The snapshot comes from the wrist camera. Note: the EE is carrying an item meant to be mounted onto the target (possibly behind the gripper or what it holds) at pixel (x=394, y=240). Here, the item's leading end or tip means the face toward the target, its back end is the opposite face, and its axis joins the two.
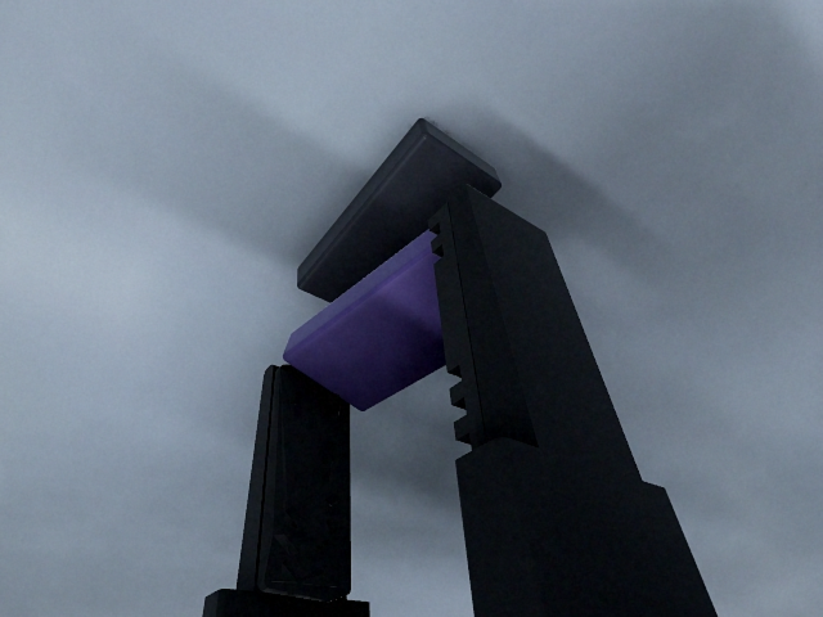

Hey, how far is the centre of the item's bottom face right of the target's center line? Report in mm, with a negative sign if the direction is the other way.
0
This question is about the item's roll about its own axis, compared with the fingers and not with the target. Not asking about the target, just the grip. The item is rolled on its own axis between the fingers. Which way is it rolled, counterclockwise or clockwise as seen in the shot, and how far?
Clockwise, 5.8°
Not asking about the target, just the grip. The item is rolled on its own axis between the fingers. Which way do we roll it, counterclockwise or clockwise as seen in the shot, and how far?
Counterclockwise, 5.8°
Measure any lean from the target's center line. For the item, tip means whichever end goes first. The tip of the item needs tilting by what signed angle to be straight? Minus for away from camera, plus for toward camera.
+3.3°
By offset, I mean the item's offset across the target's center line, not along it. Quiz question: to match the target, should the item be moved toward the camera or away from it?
Away from it
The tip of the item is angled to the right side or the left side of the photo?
It is angled to the right side.
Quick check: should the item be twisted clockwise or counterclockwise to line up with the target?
counterclockwise
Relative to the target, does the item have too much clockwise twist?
Yes.
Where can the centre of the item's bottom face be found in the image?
(408, 308)
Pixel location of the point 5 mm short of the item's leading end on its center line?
(404, 329)
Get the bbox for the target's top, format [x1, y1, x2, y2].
[293, 130, 506, 324]
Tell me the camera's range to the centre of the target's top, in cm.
11.7 cm
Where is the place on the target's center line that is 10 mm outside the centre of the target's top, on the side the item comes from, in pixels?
(400, 274)
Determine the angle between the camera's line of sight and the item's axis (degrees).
43.7
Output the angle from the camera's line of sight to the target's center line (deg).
38.5
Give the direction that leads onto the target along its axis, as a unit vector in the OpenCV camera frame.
[-0.12, -0.70, 0.70]
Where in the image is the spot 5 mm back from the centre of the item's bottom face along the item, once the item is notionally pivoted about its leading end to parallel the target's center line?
(411, 329)
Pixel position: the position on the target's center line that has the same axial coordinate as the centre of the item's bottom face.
(407, 315)
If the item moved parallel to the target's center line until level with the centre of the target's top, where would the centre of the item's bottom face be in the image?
(395, 233)
